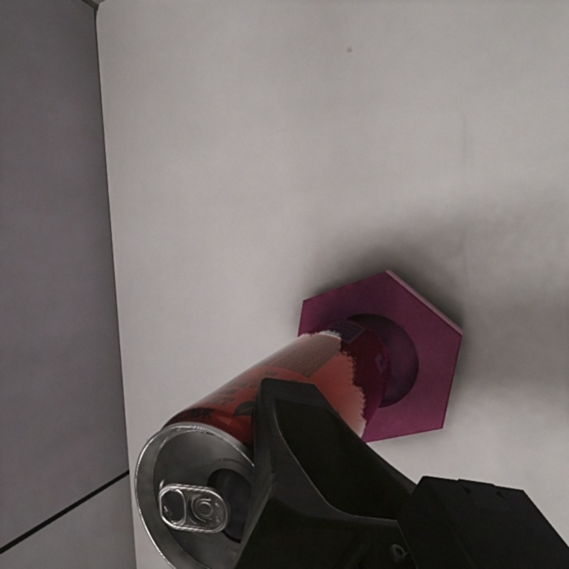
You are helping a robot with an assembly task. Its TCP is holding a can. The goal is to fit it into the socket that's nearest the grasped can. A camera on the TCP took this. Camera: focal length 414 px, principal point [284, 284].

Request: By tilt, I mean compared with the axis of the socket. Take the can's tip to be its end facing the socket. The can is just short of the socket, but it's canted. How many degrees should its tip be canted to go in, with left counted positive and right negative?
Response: +2°

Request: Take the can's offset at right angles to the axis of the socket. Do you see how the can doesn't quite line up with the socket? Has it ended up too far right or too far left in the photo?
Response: It's ended up too far left.

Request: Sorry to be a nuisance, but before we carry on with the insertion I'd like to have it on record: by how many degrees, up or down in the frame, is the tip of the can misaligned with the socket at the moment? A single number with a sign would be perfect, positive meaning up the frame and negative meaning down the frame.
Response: +4°

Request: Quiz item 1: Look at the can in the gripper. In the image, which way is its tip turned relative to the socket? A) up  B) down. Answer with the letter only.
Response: A
